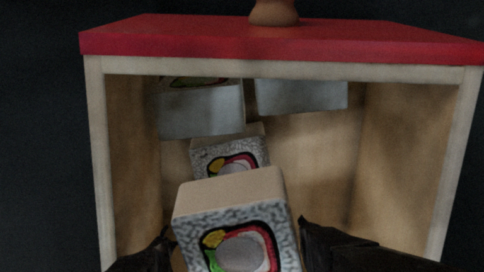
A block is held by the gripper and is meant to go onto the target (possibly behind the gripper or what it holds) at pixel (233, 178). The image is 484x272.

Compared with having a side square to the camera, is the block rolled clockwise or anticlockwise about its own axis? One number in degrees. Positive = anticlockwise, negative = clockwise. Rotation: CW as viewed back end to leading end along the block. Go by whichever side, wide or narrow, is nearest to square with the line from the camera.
+13
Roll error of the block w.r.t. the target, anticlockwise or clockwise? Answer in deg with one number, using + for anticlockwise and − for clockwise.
+1
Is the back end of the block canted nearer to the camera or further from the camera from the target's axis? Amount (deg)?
8° further
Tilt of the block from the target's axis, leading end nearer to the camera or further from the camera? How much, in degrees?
8° nearer
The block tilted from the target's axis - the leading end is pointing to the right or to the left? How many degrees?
0°
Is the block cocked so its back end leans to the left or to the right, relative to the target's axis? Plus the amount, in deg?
0°
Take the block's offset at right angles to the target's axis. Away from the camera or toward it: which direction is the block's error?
Toward the camera.
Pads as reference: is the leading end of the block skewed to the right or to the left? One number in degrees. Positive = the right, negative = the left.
+4
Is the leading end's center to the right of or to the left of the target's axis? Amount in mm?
2.6 mm right
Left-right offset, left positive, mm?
-2.6 mm
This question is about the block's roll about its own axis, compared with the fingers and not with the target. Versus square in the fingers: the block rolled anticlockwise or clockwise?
Anticlockwise
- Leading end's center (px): (240, 213)
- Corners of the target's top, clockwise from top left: (186, 151), (264, 135), (279, 204), (205, 219)
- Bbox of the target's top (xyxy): [186, 135, 279, 219]
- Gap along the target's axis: 43.1 mm
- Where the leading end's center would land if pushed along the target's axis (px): (239, 166)
